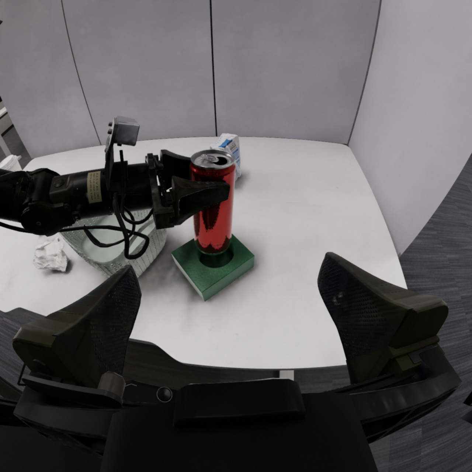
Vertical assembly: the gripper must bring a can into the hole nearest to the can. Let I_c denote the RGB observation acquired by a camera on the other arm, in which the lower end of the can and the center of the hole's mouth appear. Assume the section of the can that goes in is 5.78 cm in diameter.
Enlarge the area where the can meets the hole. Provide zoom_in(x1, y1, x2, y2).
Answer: zoom_in(100, 120, 270, 290)
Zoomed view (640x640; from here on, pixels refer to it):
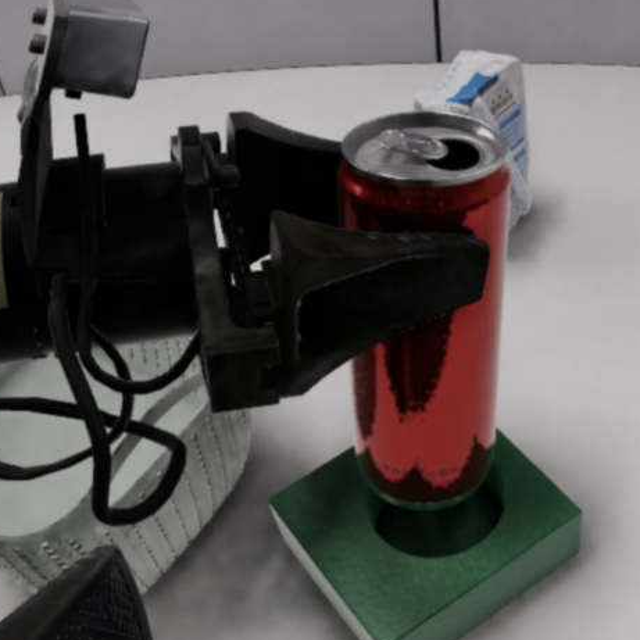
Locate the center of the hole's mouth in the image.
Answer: [435, 496]
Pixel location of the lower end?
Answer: [425, 465]
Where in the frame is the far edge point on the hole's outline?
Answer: [426, 442]
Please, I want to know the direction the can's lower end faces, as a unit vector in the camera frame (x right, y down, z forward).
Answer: [-0.06, 0.73, 0.68]
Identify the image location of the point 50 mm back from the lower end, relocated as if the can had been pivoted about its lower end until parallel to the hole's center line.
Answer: [412, 388]
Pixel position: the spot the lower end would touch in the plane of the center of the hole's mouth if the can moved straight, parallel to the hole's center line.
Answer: [426, 473]
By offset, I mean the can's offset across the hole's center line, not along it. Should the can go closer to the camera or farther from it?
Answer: Closer
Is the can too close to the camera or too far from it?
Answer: Too far
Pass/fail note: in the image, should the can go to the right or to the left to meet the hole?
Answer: To the right
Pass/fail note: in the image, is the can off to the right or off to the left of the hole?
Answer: Off to the left
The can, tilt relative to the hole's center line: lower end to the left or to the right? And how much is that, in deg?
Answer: left, 6 degrees
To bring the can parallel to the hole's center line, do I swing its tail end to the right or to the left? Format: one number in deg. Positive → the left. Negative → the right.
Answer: 6
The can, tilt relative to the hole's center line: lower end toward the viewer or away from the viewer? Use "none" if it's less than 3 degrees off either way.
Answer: toward
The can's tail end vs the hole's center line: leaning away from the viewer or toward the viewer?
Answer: away
